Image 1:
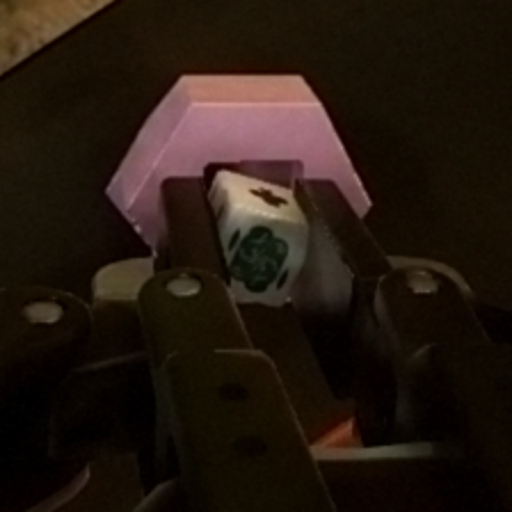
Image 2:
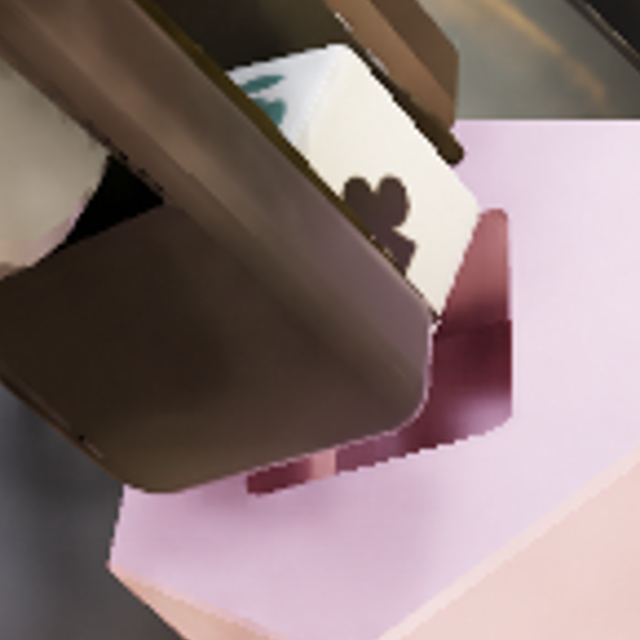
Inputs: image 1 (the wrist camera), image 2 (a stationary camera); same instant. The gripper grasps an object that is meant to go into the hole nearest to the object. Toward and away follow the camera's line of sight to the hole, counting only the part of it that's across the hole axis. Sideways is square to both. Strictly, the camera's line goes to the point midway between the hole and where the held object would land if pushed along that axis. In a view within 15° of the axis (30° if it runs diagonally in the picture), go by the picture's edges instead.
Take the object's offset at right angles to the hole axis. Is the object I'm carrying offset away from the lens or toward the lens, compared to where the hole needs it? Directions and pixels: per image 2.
It's offset away from the lens.
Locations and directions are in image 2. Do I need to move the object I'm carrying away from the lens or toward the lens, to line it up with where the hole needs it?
I need to move it toward the lens.
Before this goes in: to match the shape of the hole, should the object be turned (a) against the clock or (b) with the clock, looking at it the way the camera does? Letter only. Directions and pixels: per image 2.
a
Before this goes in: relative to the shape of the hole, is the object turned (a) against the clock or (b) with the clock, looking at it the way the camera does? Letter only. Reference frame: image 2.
b
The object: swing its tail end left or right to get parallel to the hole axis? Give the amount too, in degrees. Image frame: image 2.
1 degree right
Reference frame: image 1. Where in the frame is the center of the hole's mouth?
(251, 208)
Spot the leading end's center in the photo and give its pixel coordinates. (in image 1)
(243, 218)
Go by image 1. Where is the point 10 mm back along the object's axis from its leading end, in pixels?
(251, 243)
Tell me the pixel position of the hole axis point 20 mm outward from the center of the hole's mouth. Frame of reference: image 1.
(270, 257)
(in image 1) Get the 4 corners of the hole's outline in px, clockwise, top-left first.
(202, 160), (304, 159), (297, 253), (199, 255)
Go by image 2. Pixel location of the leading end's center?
(346, 315)
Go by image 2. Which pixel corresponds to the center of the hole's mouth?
(376, 350)
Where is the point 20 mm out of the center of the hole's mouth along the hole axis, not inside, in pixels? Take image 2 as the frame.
(191, 142)
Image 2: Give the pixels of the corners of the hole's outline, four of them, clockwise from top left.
(269, 291), (515, 199), (512, 425), (236, 502)
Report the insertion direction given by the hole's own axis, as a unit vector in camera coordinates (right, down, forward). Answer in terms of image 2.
[0.65, 0.62, 0.44]
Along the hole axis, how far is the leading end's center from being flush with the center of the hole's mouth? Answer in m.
0.0020 m
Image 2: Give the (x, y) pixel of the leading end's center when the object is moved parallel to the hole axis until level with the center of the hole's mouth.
(363, 334)
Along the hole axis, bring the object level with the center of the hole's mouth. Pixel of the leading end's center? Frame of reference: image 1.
(241, 213)
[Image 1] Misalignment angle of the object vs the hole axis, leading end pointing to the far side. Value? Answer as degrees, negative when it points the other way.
-1
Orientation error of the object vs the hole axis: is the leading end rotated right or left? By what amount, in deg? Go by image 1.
0 degrees
